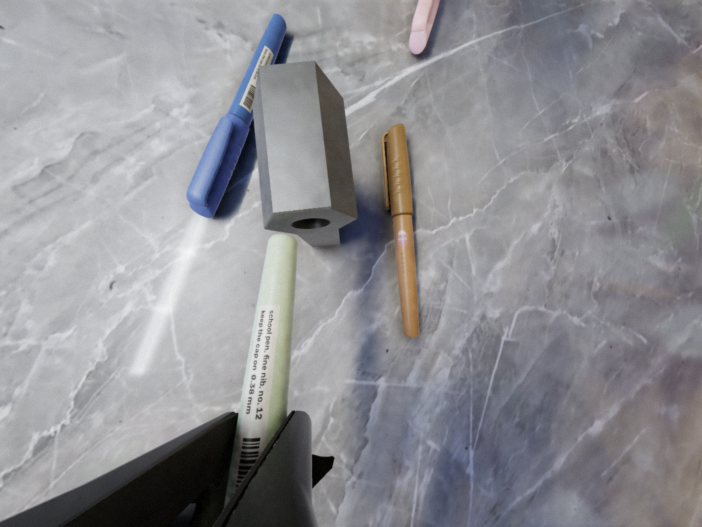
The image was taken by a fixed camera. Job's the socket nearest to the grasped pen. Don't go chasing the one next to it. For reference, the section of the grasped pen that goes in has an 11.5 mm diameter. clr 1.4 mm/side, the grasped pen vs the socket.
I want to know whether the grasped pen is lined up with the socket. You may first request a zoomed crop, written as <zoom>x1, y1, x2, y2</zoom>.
<zoom>170, 180, 380, 390</zoom>
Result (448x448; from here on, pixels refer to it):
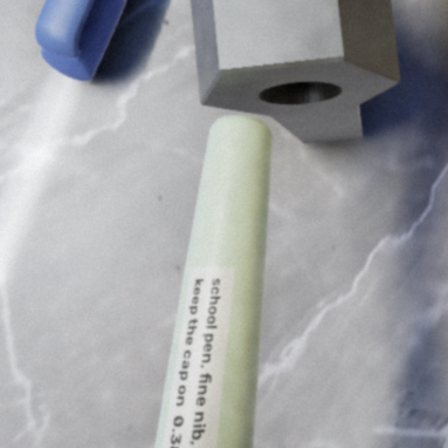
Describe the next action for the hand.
Tilt the grasped pen's tail end 9 deg right and 17 deg away from the camera, pivoting on its leading end. Shift the grasped pen 10 mm right and 2 mm away from the camera. Then push it straight in.
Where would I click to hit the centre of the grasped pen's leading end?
[243, 124]
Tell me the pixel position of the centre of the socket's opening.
[301, 94]
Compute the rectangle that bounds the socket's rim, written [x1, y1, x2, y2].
[258, 81, 342, 104]
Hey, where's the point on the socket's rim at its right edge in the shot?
[342, 91]
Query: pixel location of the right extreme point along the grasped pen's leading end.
[272, 126]
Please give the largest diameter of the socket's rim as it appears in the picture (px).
84 px
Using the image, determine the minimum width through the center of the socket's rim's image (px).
22 px
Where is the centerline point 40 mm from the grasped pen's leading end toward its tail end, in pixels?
[211, 395]
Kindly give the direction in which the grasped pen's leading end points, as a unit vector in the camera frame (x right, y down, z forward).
[-0.02, -0.93, 0.37]
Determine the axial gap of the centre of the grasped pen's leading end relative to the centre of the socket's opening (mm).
5 mm
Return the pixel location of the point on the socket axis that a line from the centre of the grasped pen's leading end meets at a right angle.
[304, 122]
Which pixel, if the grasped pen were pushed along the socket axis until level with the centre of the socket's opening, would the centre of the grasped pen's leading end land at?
[240, 94]
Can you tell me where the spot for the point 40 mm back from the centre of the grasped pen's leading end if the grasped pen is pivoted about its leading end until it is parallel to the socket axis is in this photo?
[267, 373]
